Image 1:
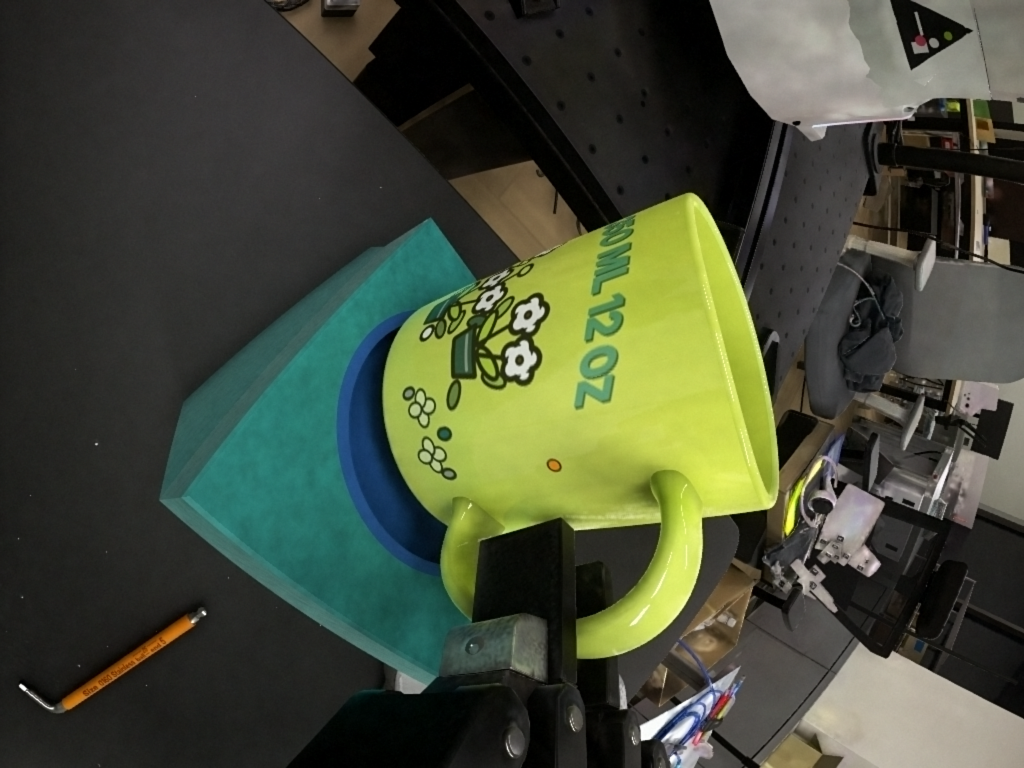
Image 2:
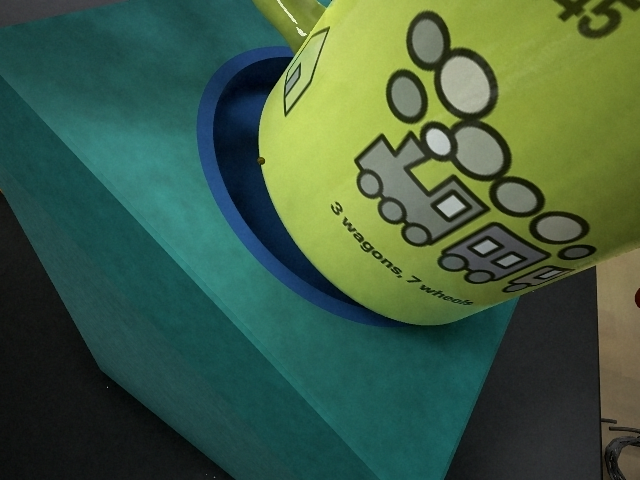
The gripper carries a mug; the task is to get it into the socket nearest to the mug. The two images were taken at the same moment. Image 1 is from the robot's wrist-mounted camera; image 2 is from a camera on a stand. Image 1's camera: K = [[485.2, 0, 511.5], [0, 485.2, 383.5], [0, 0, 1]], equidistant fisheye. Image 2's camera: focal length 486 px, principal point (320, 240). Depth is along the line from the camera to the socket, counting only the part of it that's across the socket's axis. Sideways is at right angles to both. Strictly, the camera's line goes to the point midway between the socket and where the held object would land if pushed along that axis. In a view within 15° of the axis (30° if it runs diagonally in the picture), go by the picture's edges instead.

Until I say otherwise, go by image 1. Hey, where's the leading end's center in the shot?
(472, 415)

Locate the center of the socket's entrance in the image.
(453, 439)

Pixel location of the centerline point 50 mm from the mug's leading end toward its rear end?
(598, 384)

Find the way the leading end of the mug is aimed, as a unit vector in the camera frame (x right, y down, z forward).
[-0.80, 0.23, 0.55]

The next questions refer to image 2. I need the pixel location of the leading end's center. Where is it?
(388, 186)

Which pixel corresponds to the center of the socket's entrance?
(354, 171)

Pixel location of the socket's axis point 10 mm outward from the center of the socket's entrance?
(374, 152)

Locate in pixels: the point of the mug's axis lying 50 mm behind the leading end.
(534, 67)

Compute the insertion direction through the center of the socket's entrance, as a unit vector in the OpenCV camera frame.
[-0.51, 0.45, 0.73]

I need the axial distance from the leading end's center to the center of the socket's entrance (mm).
4.7 mm

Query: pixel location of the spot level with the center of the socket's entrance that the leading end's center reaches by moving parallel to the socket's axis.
(378, 195)

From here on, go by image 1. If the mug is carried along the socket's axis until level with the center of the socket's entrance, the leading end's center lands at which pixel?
(462, 418)

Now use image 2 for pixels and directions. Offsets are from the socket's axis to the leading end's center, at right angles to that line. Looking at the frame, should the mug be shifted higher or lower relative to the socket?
Higher

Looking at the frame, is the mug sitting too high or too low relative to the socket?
Too low

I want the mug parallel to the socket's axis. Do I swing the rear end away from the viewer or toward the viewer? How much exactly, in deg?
Away, 1.1°

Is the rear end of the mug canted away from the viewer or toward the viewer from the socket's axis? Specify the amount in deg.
Toward, 1.1°
